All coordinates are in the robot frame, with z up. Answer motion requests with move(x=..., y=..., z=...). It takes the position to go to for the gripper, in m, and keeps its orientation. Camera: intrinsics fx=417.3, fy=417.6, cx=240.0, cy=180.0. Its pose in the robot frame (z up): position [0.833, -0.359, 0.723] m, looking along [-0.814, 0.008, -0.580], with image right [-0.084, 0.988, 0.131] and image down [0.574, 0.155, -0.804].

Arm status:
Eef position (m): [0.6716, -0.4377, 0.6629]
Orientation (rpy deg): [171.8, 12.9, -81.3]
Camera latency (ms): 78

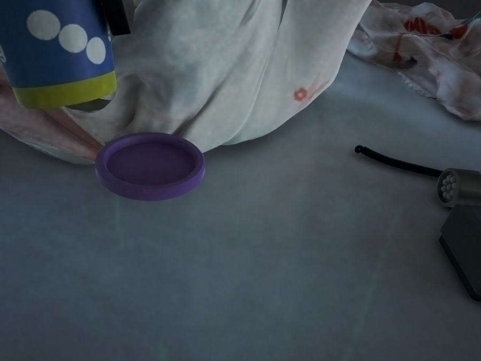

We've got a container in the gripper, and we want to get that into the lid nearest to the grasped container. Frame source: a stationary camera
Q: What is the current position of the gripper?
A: [0.6716, -0.4377, 0.6629]
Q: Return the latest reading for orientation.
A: [171.8, 12.9, -81.3]
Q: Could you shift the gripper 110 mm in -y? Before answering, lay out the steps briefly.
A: Now at [0.6716, -0.4377, 0.6629]
Move by [0.0000, -0.1100, 0.0000]
x: 0.6716 + 0.0000 = 0.6716
y: -0.4377 - 0.1100 = -0.5477
z: 0.6629 + 0.0000 = 0.6629
Answer: move(x=0.6716, y=-0.5477, z=0.6629)
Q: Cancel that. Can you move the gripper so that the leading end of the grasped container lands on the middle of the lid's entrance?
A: move(x=0.6587, y=-0.4072, z=0.6304)
